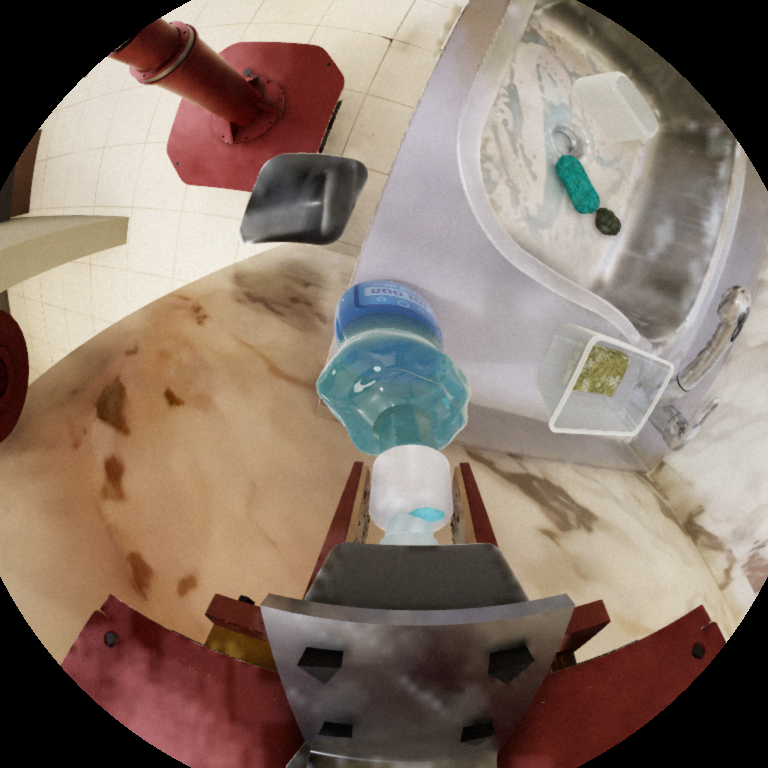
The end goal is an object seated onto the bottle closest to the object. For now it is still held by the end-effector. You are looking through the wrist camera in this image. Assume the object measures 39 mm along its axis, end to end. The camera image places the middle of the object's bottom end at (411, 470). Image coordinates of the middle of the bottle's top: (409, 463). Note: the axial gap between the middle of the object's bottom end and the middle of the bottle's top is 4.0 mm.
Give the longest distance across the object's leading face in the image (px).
76
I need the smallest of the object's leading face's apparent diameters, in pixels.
46
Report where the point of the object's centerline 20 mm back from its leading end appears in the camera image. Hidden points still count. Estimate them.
(410, 513)
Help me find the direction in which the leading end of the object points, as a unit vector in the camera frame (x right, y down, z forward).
[0.06, -0.59, 0.81]
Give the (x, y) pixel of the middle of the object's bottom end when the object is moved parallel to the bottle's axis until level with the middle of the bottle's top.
(410, 463)
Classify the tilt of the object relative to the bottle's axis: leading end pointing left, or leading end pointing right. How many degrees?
8° right
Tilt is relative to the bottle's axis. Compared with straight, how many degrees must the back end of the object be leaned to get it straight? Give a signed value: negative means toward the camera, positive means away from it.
-3°
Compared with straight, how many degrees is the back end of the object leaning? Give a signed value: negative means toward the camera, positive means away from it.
+3°
